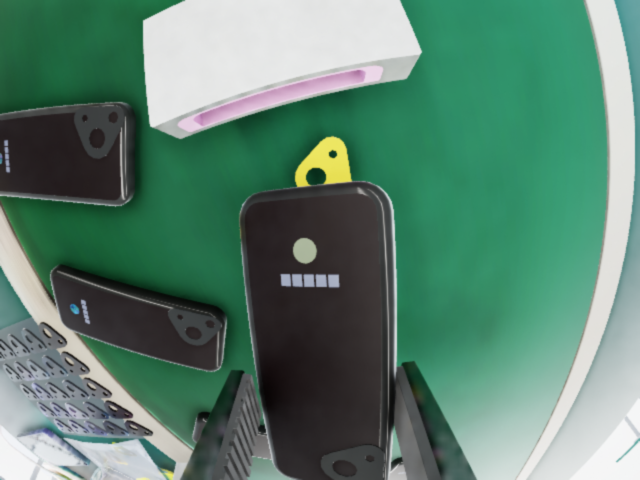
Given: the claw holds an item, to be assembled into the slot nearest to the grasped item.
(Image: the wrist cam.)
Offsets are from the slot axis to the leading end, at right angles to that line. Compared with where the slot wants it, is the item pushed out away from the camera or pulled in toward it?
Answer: Pushed out

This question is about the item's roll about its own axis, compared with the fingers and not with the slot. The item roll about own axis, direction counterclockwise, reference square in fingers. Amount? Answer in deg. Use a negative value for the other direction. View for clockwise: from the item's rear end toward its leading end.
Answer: 20

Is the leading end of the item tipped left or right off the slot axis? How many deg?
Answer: 10 degrees right

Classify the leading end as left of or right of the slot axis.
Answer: Right

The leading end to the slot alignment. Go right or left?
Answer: Left

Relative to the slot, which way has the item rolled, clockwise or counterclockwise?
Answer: Counterclockwise

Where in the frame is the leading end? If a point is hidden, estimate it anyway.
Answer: (308, 186)

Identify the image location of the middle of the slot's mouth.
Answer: (277, 95)

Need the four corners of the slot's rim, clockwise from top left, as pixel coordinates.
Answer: (188, 118), (367, 67), (363, 82), (202, 126)

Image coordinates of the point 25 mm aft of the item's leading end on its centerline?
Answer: (314, 271)

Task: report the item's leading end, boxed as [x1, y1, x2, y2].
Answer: [244, 178, 377, 193]

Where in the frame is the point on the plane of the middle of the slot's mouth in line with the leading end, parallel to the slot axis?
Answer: (288, 106)
